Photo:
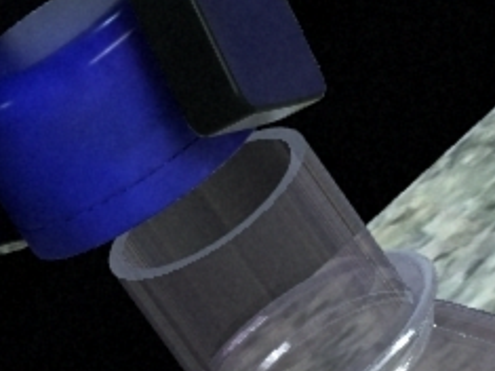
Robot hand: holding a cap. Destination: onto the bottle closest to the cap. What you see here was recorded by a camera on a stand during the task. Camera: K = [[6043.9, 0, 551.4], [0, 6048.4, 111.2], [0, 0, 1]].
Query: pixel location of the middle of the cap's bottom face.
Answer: (150, 177)

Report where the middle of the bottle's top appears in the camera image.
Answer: (206, 203)

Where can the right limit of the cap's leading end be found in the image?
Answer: (265, 99)

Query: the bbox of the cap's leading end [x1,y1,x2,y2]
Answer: [35, 95, 267, 261]

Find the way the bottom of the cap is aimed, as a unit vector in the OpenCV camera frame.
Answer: [0.53, 0.80, 0.27]

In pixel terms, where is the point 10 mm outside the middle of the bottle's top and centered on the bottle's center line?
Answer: (156, 132)

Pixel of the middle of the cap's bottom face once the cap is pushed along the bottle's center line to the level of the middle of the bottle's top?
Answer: (181, 220)

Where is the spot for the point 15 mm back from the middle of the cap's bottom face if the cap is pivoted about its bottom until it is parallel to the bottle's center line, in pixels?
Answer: (74, 71)

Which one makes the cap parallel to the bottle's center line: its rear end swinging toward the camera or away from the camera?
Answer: Toward

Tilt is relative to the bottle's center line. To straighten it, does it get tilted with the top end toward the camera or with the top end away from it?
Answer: Top toward

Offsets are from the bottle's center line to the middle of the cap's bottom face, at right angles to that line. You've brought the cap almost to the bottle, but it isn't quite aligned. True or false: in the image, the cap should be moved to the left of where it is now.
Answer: False

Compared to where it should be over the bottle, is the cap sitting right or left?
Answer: left
